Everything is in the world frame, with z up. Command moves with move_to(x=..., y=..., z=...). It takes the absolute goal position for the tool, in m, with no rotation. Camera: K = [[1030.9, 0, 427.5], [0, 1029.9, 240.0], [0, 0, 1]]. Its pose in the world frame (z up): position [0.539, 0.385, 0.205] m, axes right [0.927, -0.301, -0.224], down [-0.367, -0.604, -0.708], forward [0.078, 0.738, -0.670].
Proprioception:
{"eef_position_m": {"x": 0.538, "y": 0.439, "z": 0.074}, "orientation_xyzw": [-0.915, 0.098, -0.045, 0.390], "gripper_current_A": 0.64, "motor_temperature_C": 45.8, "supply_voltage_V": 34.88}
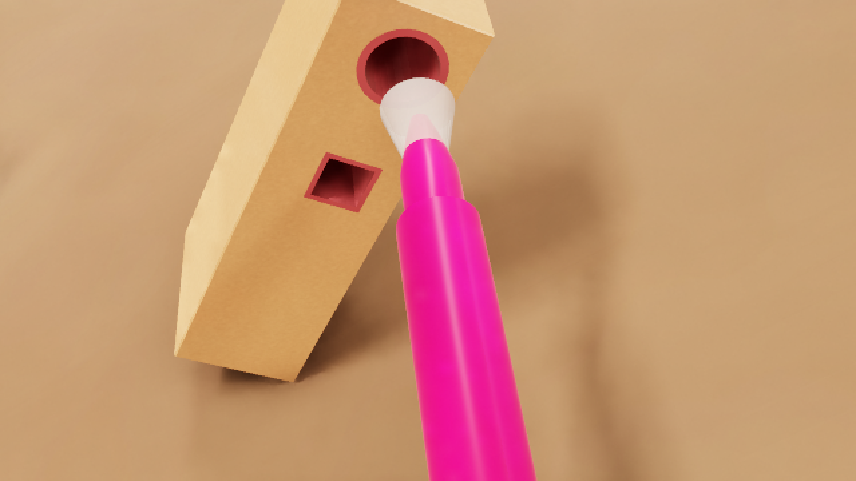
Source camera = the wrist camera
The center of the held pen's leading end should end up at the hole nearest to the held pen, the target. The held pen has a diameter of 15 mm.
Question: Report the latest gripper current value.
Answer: 0.64 A
